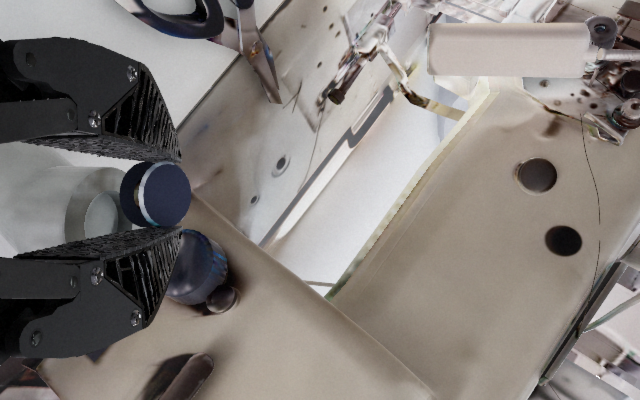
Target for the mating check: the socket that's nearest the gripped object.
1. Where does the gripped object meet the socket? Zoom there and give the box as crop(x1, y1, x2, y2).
crop(0, 70, 210, 280)
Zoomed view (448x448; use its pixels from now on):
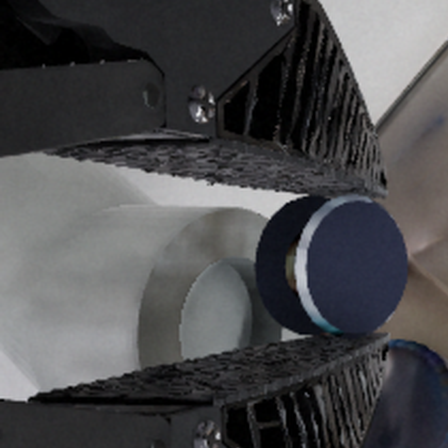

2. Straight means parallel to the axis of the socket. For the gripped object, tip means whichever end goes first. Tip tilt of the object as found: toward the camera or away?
As found, the tip is tilted 11.4° away from the camera.

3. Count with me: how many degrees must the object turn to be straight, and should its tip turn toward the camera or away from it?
11.4 degrees, toward the camera.

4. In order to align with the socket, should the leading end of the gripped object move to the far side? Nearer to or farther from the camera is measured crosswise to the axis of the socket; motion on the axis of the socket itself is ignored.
Yes

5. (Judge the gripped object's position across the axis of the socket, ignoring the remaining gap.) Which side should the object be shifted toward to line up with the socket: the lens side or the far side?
the far side

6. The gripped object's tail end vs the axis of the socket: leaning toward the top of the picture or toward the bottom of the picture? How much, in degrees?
0.4° down

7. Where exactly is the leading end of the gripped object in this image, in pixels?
(309, 265)

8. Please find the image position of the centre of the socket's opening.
(234, 326)

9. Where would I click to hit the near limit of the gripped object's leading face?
(248, 260)

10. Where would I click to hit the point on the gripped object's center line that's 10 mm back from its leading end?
(347, 266)

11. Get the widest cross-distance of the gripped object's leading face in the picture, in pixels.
140

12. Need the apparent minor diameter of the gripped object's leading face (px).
113

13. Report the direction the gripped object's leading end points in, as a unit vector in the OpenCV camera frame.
[-0.85, -0.03, 0.52]

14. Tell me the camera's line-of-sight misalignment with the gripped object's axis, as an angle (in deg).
39.2

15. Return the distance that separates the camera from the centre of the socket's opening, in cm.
22.0 cm

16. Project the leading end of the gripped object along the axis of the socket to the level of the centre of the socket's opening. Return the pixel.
(228, 262)

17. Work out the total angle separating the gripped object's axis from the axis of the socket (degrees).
11.4
